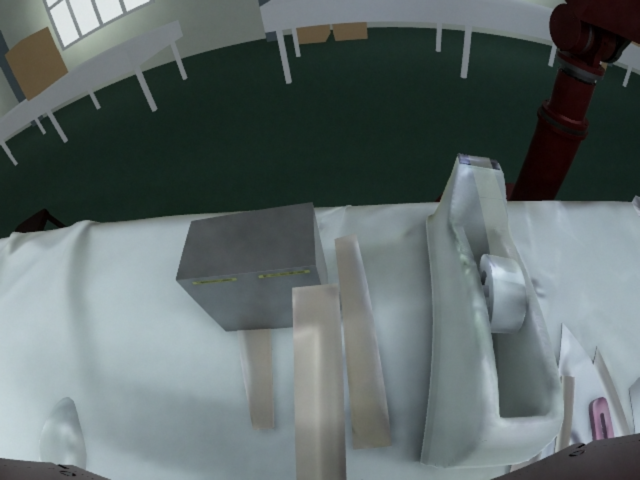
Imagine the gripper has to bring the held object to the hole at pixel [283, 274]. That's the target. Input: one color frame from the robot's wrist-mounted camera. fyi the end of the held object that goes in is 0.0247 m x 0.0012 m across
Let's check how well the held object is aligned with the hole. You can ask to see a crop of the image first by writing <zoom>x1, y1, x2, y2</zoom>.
<zoom>190, 160, 480, 450</zoom>
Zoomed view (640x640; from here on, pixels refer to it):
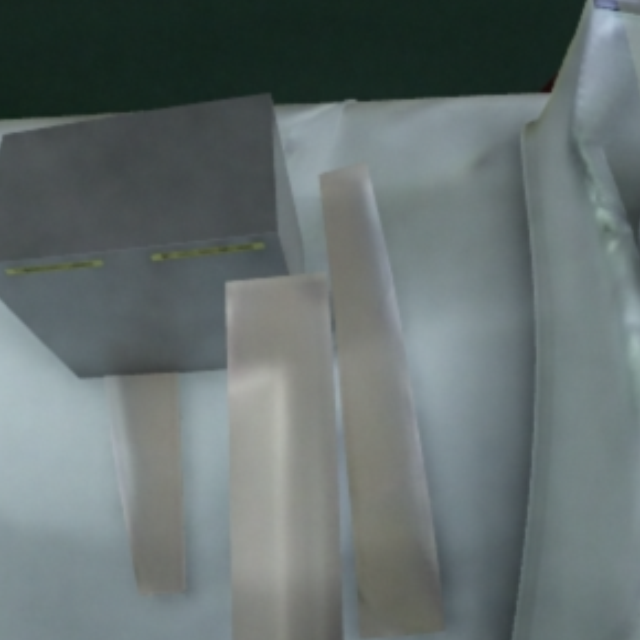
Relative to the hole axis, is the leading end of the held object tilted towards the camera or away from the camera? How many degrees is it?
towards, 6°
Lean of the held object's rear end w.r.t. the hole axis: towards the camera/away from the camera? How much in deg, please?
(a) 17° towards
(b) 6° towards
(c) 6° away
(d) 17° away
c
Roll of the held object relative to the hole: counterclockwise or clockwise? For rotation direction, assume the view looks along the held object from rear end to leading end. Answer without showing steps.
clockwise
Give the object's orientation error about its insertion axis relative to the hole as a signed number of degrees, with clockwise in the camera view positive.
5°
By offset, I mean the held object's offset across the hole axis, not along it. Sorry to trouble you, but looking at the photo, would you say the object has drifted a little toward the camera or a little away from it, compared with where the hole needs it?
toward
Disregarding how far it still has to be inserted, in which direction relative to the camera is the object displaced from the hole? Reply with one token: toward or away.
toward
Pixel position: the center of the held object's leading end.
(276, 275)
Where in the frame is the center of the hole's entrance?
(206, 251)
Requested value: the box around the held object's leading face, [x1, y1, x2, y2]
[225, 271, 326, 279]
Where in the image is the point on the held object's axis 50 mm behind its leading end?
(286, 482)
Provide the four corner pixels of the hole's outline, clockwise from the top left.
(160, 254), (252, 244), (253, 248), (162, 258)
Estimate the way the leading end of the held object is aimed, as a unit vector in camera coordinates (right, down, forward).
[-0.05, -0.84, 0.54]
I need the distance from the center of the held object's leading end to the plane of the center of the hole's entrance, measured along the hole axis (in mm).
15.8 mm
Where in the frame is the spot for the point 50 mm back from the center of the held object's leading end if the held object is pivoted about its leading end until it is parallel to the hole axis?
(286, 477)
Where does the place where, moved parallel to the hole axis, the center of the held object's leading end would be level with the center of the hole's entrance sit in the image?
(273, 222)
